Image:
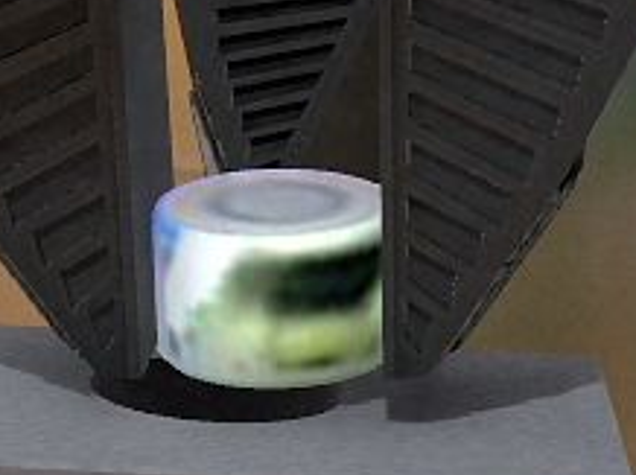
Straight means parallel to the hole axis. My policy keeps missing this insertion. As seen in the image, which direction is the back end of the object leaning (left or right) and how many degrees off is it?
Left, 5 degrees
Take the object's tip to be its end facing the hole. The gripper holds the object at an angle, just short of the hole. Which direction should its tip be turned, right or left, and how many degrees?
Left, 5 degrees
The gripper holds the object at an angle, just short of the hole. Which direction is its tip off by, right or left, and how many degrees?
Right, 5 degrees
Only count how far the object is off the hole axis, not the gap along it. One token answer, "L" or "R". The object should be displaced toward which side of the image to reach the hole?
L
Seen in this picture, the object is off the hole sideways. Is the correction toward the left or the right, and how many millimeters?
Toward the left, 6 mm
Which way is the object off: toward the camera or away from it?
Away from the camera, 4 mm.
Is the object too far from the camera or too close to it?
Too far from the camera, by 4 mm.
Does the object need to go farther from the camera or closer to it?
Closer to the camera, by 4 mm.
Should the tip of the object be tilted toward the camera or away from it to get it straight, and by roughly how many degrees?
Toward the camera, 4°
